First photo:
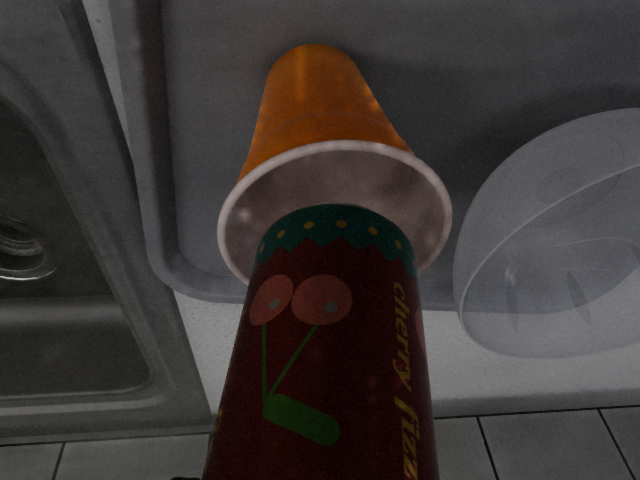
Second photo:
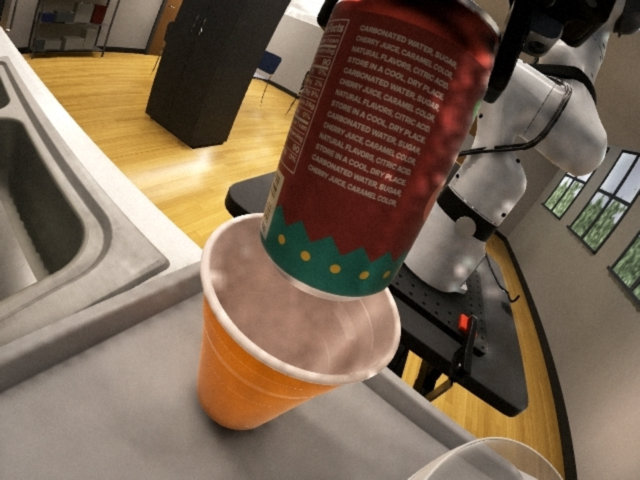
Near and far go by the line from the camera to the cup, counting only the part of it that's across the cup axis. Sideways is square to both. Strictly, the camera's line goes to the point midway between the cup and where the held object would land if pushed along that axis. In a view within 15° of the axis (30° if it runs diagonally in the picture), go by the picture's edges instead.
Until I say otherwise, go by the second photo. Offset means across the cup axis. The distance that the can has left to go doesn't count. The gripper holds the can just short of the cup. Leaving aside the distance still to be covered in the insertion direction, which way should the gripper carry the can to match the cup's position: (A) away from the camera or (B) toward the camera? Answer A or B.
B
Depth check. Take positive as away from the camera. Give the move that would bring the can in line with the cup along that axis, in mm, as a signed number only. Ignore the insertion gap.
-4.5
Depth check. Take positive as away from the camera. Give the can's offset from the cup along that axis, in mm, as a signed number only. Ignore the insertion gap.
+4.5
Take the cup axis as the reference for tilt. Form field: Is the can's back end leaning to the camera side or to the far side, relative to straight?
The back end leans 2° to the far side.
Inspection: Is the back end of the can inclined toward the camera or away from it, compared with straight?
The back end is inclined 2° away from the camera.
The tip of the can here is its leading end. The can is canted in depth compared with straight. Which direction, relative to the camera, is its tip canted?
Toward the camera
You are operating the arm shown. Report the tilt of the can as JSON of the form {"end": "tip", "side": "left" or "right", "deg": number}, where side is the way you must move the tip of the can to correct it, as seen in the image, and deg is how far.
{"end": "tip", "side": "left", "deg": 9}
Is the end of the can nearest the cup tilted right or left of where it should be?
right
